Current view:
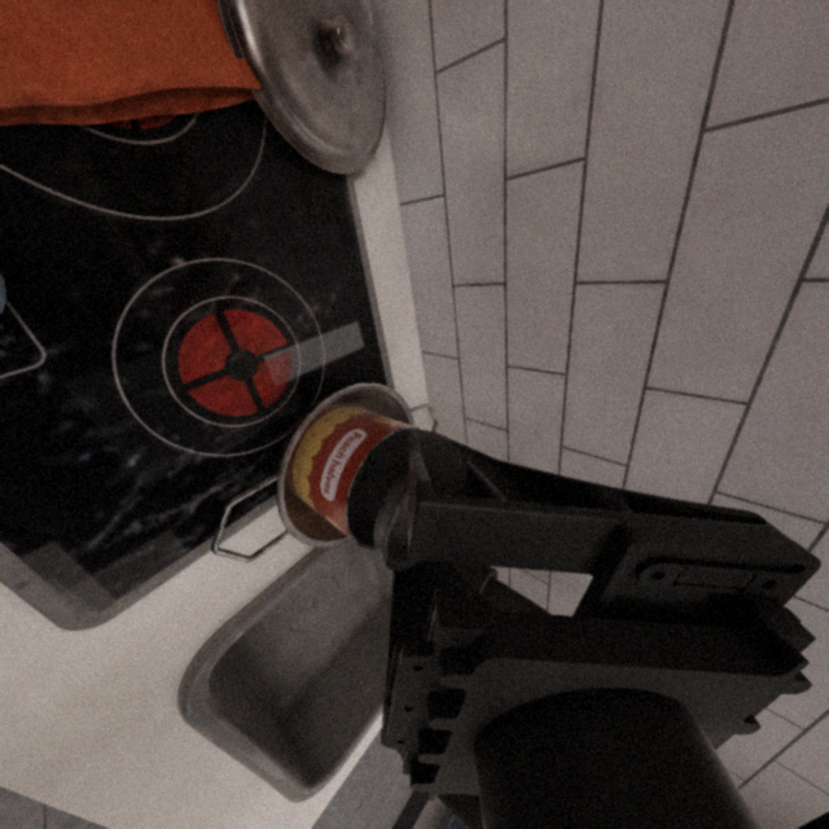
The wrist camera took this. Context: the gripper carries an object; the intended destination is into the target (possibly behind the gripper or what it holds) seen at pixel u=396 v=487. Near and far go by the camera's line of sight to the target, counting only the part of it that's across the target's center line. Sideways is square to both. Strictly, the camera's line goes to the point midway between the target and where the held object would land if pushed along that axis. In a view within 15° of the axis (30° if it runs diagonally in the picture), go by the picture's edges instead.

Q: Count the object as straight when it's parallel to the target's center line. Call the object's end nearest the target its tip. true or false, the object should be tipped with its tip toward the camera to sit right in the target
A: false

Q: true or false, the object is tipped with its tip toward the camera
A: true

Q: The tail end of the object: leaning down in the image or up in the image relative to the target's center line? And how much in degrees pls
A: down, 5°

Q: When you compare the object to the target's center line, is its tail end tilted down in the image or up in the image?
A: down

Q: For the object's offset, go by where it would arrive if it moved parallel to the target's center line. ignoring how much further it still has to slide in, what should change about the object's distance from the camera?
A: make it closer

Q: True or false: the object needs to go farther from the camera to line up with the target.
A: False

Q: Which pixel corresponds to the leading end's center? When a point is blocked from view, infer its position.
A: [417, 500]

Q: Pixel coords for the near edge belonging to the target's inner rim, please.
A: [358, 467]

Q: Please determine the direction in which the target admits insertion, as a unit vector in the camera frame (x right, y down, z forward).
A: [-0.74, -0.24, 0.63]

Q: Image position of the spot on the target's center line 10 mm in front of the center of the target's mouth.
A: [410, 495]

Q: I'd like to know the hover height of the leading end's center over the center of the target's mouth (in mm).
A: 10.5 mm

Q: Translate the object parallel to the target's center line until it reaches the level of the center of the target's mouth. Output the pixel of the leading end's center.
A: [403, 492]

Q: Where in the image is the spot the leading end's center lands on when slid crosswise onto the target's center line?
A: [411, 495]
